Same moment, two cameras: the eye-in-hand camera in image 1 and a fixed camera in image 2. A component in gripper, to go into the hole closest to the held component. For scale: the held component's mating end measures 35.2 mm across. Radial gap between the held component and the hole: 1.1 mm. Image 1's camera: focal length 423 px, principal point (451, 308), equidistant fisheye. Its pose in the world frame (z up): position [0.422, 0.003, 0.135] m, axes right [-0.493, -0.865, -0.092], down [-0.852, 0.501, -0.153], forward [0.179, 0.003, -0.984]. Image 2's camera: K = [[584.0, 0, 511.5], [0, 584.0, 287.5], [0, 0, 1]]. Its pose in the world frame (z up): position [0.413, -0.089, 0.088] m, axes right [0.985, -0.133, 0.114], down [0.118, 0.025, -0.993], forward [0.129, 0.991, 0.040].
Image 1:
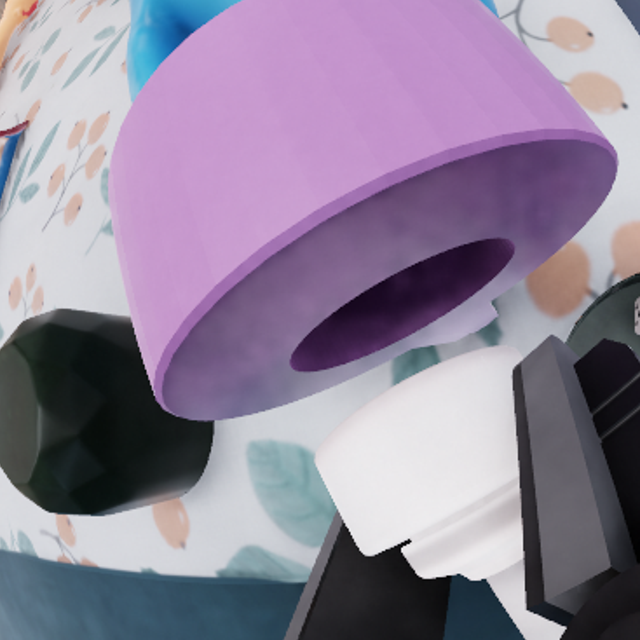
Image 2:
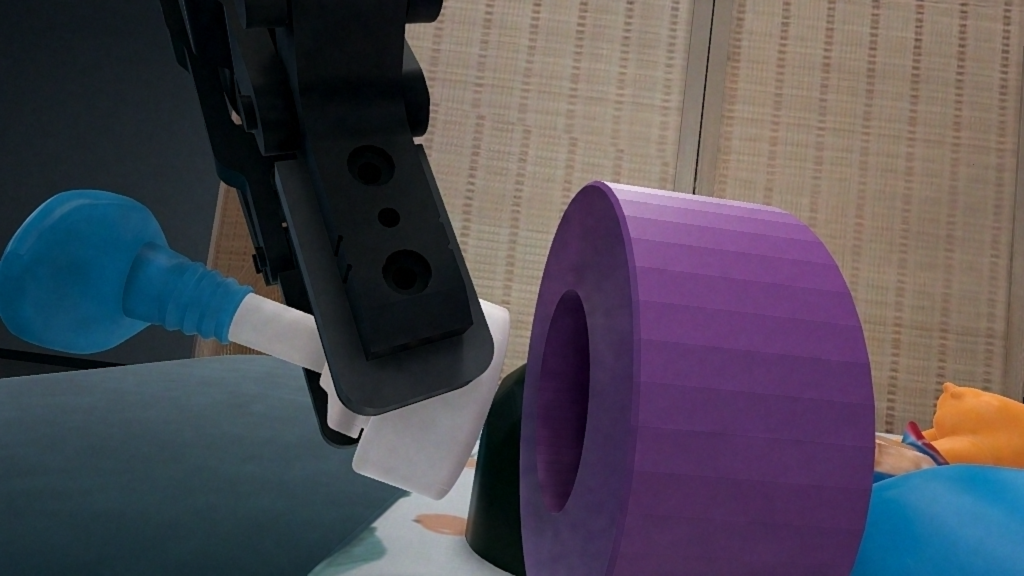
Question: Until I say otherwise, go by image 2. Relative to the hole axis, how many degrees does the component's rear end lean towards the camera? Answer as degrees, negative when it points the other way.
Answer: +6
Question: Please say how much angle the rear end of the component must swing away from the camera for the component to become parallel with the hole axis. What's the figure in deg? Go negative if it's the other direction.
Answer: +6
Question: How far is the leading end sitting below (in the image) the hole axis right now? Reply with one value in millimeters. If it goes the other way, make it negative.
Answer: +2.1
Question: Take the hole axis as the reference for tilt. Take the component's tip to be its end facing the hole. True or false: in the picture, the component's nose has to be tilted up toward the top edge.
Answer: True
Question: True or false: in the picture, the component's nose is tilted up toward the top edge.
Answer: False
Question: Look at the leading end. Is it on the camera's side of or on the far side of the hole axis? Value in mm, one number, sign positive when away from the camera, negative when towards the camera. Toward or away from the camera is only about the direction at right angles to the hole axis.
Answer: +6.5
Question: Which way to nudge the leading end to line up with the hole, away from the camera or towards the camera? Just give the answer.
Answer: towards
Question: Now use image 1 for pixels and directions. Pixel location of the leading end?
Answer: (420, 414)
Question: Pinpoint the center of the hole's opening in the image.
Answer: (406, 312)
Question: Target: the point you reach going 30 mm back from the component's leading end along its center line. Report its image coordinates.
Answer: (525, 583)
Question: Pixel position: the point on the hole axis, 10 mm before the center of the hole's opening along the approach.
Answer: (439, 371)
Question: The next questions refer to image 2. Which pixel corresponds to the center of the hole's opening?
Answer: (558, 396)
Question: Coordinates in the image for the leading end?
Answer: (472, 401)
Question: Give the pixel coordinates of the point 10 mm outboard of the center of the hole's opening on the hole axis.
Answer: (501, 391)
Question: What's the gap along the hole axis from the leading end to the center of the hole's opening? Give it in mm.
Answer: 14.2 mm
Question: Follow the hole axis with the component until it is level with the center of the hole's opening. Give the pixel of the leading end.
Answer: (549, 408)
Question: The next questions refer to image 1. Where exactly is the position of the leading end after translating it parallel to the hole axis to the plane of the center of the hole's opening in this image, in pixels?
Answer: (377, 334)
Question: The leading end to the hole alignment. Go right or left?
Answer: right
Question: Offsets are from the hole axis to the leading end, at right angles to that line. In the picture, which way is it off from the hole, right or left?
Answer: left
